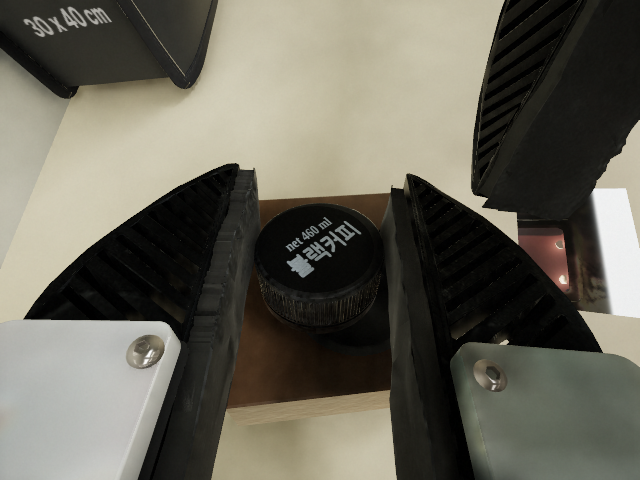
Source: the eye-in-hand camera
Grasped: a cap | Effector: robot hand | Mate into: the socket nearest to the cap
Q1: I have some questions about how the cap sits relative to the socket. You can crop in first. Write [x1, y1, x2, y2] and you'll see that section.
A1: [140, 200, 420, 480]
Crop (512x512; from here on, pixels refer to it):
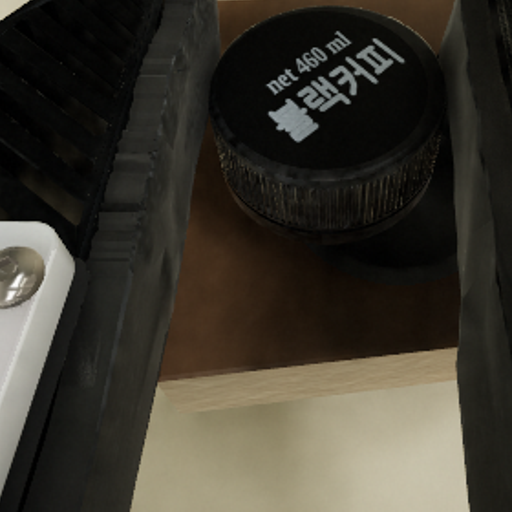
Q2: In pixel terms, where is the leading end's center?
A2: (328, 149)
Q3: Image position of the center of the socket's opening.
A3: (395, 168)
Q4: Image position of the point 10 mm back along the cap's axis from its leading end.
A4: (329, 115)
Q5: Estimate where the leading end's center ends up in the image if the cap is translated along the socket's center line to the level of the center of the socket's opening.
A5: (327, 168)
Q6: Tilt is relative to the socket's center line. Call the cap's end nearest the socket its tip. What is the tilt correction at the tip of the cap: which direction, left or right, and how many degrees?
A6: Left, 2°
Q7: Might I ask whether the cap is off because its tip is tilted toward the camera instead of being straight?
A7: Yes
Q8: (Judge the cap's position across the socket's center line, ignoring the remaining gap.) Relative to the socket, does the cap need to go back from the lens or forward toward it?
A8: Back from the lens, 2.5 mm.
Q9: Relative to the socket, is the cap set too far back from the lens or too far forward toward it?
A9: Too far forward toward the lens, 2.5 mm.
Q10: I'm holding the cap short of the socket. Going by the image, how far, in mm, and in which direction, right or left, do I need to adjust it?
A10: 13.2 mm, right
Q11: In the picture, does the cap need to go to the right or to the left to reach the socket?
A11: It needs to go to the right.
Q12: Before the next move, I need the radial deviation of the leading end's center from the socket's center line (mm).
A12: 13.5
